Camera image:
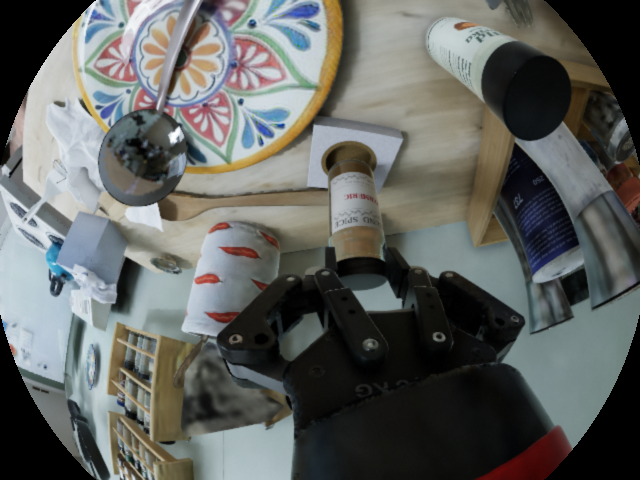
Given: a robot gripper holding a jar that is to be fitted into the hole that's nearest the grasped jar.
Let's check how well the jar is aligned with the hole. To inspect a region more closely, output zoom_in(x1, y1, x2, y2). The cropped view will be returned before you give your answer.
zoom_in(240, 120, 430, 310)
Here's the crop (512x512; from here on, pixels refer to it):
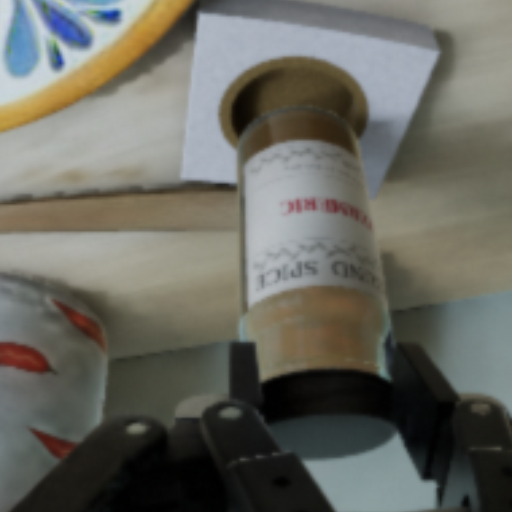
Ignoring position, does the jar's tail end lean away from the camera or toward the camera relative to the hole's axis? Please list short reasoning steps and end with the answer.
If it were straight, the jar would be seen about 43° from end-on
It's seen about 45° from end-on
Its tail end leans 45 - 43 = 2° away from the camera, so its leading end points toward the camera
Answer: Away
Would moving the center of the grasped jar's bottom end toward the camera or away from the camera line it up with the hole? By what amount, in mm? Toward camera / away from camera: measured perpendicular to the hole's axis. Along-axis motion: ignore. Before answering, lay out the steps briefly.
Leading end at (297, 148), hole at (294, 117)
Gap along the axis ≈ 7.3 mm
Pushed straight in, it lands at (296, 135)
Its miss has a component of 18.0 px away from the camera
Scale that way ≈ 1.97 px/mm
Offset = 18.0 / 1.97 = 9.1 mm
Answer: 9.1 mm toward
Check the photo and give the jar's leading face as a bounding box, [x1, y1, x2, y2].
[237, 103, 355, 187]
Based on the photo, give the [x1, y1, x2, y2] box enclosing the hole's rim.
[230, 66, 356, 161]
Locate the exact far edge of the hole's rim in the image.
(298, 161)
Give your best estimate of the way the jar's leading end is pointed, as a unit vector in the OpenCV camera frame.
[0.01, -0.87, 0.49]
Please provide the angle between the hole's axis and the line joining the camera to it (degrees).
40
